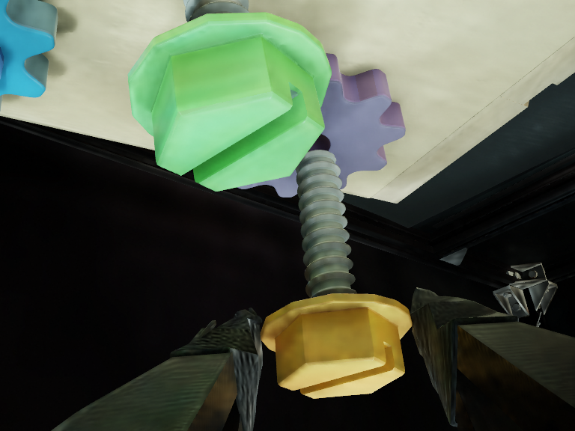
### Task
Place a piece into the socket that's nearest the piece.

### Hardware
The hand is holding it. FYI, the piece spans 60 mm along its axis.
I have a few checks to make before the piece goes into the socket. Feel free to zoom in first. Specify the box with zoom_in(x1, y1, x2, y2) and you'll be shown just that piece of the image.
zoom_in(130, 70, 390, 330)
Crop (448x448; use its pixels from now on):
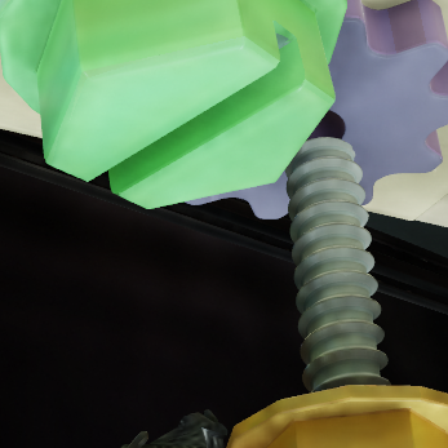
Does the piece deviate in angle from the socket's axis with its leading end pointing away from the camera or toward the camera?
Away
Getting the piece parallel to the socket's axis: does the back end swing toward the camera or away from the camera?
Away
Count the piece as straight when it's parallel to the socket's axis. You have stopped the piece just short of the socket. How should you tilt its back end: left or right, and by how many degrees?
Right, 2°
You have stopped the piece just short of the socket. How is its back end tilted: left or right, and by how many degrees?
Left, 2°
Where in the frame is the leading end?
(319, 156)
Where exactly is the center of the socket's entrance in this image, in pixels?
(303, 133)
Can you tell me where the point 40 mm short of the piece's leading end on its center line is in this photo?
(345, 391)
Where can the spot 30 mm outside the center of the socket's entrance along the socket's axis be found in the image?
(327, 305)
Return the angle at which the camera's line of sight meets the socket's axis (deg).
56 degrees
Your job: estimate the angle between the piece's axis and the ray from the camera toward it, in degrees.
52 degrees
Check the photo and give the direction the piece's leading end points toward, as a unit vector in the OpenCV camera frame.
[-0.06, -0.84, 0.54]
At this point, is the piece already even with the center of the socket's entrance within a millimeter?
No
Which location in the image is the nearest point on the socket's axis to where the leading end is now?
(306, 159)
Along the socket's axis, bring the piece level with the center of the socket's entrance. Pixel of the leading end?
(315, 130)
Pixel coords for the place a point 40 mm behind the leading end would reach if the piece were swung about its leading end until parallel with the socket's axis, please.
(355, 399)
